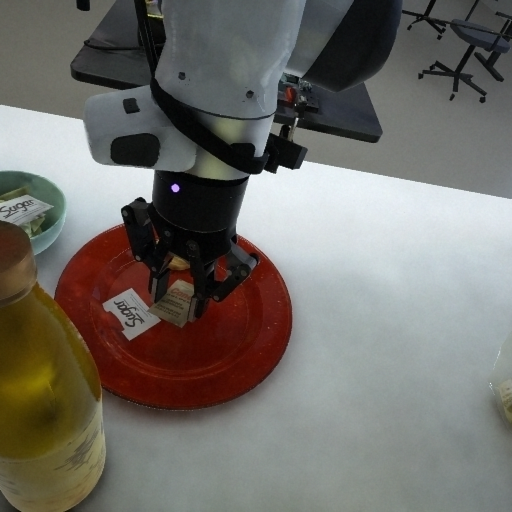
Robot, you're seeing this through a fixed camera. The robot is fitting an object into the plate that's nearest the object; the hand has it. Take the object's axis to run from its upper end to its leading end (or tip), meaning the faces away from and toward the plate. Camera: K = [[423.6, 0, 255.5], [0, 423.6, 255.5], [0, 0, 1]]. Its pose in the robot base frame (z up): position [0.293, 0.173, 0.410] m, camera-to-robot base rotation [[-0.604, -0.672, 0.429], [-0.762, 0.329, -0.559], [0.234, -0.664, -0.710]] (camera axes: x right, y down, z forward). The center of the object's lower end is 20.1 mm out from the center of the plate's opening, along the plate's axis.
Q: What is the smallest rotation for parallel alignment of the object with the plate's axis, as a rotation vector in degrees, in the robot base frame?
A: [-5, -6, 0]
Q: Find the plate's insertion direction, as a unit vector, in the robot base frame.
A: [0.00, 0.00, -1.00]
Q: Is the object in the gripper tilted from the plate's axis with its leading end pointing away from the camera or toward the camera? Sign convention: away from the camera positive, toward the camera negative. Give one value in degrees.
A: -8
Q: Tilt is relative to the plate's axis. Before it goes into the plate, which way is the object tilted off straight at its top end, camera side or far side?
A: Far side
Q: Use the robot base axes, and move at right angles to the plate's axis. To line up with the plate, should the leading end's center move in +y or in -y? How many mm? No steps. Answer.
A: -y, 13.5 mm
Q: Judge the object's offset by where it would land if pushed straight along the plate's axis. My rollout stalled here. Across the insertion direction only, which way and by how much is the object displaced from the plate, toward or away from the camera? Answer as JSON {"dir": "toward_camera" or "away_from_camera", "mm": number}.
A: {"dir": "toward_camera", "mm": 22.4}
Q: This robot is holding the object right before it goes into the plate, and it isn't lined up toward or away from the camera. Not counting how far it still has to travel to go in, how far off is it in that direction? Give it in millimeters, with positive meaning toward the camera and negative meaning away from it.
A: +22.4 mm
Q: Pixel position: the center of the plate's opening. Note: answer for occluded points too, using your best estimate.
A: [180, 296]
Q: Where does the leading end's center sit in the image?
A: [180, 302]
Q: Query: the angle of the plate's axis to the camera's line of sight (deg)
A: 37°
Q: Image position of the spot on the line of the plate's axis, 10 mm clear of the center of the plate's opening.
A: [181, 290]
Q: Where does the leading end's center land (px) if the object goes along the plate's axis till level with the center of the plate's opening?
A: [178, 312]
